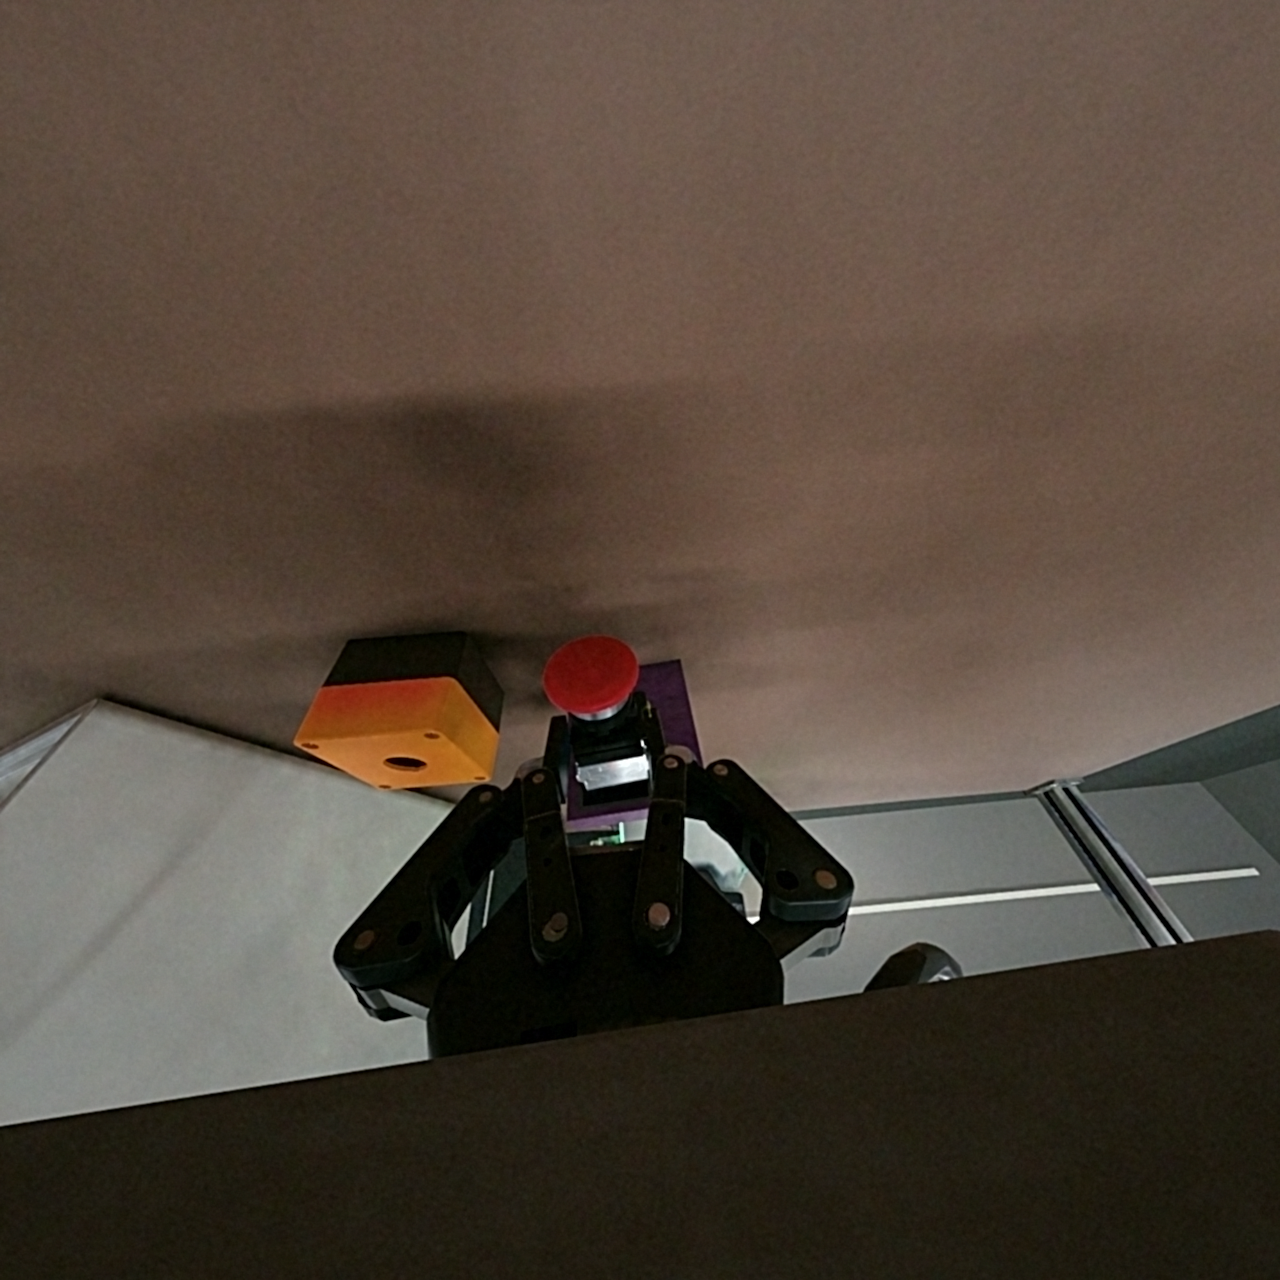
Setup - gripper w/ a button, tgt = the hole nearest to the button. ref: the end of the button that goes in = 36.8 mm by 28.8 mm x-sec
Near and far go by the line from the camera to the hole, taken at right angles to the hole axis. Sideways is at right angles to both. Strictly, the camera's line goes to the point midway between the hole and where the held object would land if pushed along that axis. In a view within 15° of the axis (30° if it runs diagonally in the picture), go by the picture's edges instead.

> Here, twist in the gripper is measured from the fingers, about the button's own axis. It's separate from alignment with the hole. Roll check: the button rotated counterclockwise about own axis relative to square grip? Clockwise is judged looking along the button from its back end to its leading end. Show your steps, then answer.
Across its leading end, its midline runs from (586, 766) to (644, 755)
Square in the fingers, that would run from (586, 764) to (644, 757)
So it's rolled about 3° counterclockwise
=> yes

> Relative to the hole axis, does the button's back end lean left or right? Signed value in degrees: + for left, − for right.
-7

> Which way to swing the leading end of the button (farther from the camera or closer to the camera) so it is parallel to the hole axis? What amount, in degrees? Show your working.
If it were straight, the button would be seen about 23° from end-on
It's seen about 29° from end-on
Its back end leans 29 - 23 = 6° farther from the camera, so its leading end points closer to the camera
=> farther, 6°

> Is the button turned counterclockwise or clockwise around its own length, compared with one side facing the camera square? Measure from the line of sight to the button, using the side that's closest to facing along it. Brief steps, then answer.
Across its leading end, its midline runs from (586, 766) to (644, 755)
Square to the camera, that would run from (586, 769) to (643, 752)
So it's rolled about 8° clockwise
=> clockwise

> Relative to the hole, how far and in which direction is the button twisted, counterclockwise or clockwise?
It's twisted 3° counterclockwise.

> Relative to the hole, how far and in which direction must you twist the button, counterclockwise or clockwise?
Twist it 3° clockwise.

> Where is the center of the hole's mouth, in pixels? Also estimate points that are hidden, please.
(613, 774)

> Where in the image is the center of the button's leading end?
(615, 761)

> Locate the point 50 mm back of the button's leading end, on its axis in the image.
(601, 707)

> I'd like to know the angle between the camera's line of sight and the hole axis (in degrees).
21°

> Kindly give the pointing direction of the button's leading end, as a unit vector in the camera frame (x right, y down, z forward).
[0.09, 0.71, 0.70]

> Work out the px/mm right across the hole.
1.8

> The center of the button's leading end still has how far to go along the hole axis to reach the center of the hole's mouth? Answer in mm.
19.0 mm

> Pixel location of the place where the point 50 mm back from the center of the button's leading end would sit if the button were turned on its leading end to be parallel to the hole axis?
(594, 721)

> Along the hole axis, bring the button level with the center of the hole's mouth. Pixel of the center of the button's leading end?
(621, 772)
